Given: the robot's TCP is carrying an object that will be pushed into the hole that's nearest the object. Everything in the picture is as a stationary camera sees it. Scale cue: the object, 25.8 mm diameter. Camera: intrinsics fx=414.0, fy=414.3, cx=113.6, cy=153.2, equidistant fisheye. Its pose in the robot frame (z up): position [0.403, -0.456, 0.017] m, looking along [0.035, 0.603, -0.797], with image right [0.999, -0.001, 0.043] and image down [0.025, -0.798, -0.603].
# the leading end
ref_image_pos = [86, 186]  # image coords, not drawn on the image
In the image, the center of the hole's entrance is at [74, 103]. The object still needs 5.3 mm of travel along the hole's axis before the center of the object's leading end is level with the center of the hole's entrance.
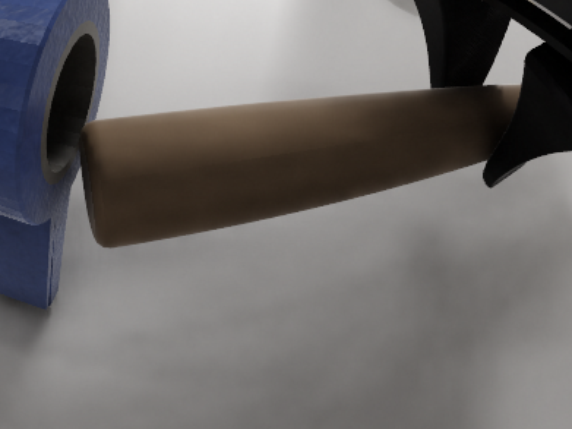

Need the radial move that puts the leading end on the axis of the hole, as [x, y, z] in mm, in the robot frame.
[2.5, 8.4, 13.5]
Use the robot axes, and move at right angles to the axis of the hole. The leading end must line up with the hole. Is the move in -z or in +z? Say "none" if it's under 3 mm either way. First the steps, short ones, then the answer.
Move down in the image ≈ -15.0 mm, along [-0.23, -0.77, -0.59]
Move away from the camera ≈ -5.7 mm, along [0.17, 0.57, -0.81]
z: -15.0 × -0.59 + -5.7 × -0.81 = 13.5 mm
Answer: +z
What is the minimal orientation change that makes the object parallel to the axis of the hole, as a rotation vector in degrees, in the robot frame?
[0, 0, -28]
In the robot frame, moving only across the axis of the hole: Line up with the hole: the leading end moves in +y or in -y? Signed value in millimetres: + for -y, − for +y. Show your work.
Move down in the image ≈ -15.0 mm, along [-0.23, -0.77, -0.59]
Move away from the camera ≈ -5.7 mm, along [0.17, 0.57, -0.81]
y: -15.0 × -0.77 + -5.7 × 0.57 = 8.3 mm
Answer: -8.3
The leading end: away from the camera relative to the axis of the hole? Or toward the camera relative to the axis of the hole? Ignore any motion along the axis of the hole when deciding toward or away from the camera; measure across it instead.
away
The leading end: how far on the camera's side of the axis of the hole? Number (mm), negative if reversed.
-5.7
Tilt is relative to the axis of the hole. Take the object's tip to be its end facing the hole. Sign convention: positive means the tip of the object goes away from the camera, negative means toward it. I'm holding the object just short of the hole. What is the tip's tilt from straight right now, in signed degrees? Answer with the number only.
-17
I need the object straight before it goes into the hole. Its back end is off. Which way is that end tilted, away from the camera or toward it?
Away from the camera.
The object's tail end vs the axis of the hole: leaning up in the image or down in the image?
up
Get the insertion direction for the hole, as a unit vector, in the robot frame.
[-0.96, 0.28, 0.00]
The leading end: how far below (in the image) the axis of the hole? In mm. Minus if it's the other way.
15.0
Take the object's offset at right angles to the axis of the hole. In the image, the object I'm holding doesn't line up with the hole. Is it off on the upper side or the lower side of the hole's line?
lower
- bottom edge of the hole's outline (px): [55, 172]
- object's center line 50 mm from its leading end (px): [300, 154]
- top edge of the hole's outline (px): [92, 36]
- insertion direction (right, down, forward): [-0.96, -0.25, 0.14]
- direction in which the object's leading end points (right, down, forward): [-0.98, 0.13, -0.15]
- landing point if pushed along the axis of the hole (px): [61, 179]
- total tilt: 28°
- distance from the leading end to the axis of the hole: 16.1 mm
